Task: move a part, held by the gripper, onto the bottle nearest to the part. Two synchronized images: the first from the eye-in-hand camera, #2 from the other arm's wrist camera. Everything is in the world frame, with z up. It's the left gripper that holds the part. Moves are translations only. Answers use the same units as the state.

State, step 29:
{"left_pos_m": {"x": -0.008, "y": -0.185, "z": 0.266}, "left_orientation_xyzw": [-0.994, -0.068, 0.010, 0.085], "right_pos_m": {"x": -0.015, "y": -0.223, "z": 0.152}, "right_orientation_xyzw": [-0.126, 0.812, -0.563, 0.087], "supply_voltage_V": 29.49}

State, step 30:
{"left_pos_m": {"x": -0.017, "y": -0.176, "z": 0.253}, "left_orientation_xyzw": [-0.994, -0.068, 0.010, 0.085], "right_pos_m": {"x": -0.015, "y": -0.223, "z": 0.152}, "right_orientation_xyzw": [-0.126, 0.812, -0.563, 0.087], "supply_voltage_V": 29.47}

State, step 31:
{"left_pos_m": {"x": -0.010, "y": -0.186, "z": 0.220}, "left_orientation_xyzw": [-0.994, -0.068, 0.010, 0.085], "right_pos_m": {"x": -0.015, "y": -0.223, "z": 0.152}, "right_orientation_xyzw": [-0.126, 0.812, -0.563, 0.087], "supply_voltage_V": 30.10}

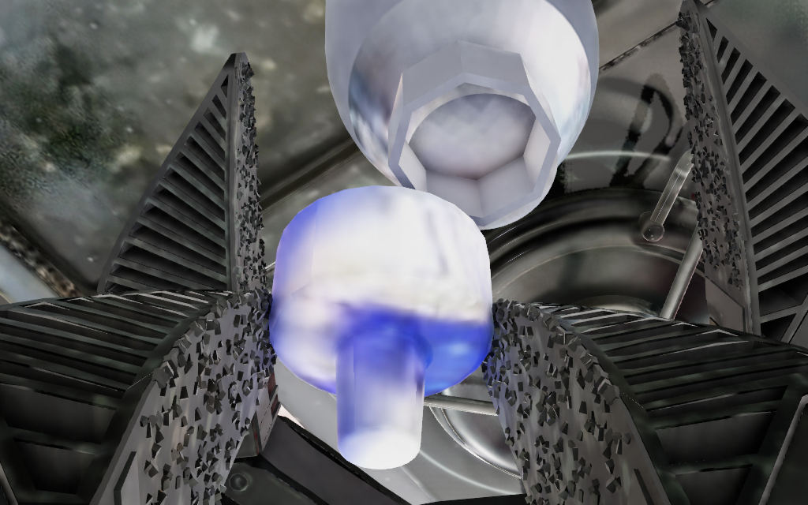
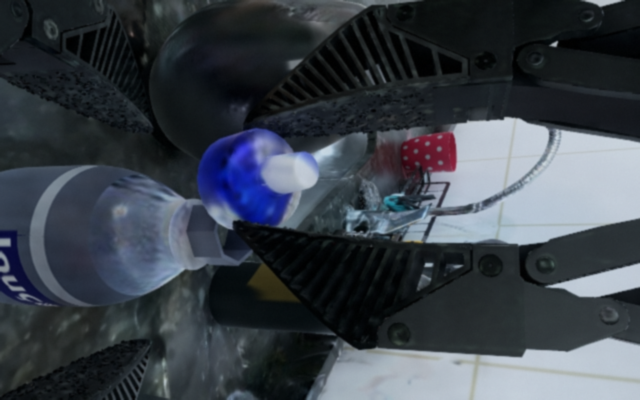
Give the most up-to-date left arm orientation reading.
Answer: [-0.994, -0.068, 0.010, 0.085]
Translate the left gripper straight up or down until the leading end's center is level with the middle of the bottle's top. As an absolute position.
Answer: {"x": -0.010, "y": -0.186, "z": 0.212}
